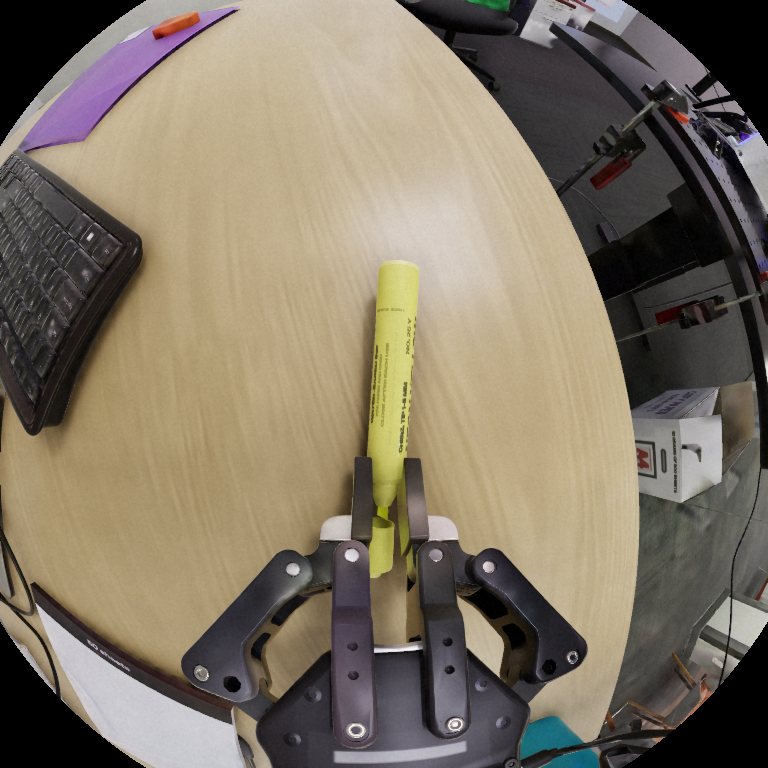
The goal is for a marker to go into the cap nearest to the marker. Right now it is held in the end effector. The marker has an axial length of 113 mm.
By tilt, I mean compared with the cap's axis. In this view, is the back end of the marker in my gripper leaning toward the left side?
Yes
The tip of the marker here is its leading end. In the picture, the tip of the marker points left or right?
right
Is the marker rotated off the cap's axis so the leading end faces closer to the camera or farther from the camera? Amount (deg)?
6 deg farther
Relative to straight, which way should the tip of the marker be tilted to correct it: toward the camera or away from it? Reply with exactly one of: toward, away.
toward
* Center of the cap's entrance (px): [378, 522]
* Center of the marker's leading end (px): [384, 519]
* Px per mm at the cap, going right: 2.2
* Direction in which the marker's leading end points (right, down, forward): [-0.07, 1.00, 0.02]
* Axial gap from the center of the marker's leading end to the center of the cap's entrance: 2 mm
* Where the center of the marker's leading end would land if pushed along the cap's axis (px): [383, 523]
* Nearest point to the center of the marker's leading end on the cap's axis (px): [379, 518]
